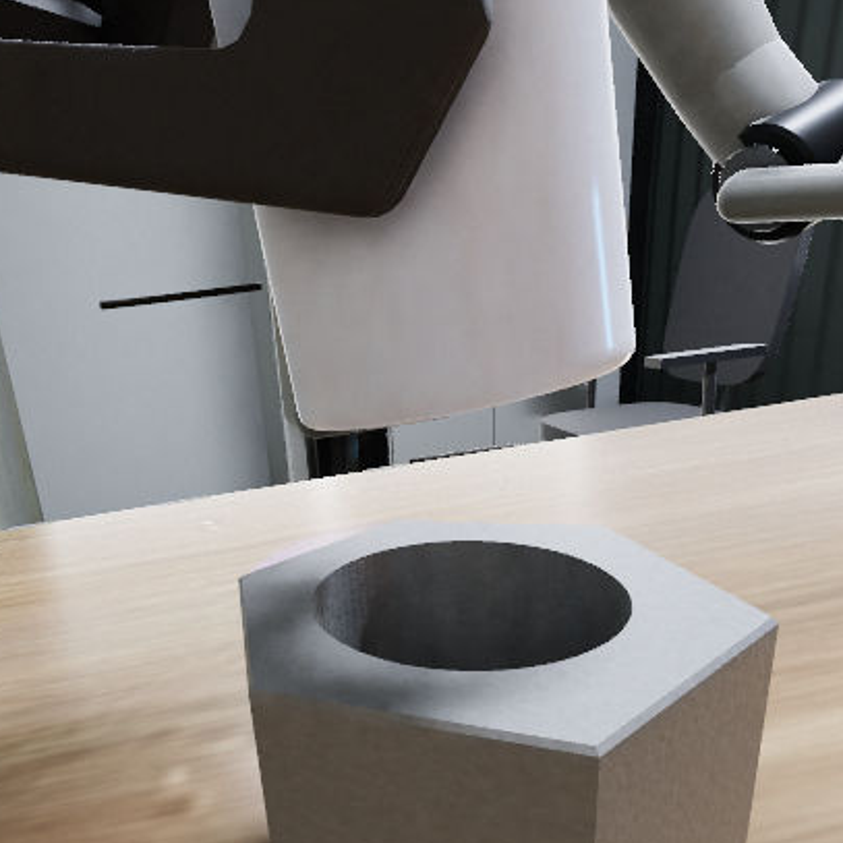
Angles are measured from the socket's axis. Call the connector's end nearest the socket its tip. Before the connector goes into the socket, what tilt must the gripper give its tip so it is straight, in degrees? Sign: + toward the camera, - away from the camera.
-2°

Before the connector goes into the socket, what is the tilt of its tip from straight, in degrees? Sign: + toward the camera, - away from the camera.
+2°

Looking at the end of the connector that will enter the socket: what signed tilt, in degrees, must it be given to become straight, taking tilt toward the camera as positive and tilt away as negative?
-2°

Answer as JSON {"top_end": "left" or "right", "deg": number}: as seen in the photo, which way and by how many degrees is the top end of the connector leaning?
{"top_end": "left", "deg": 7}

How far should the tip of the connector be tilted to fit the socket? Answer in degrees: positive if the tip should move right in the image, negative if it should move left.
-7°
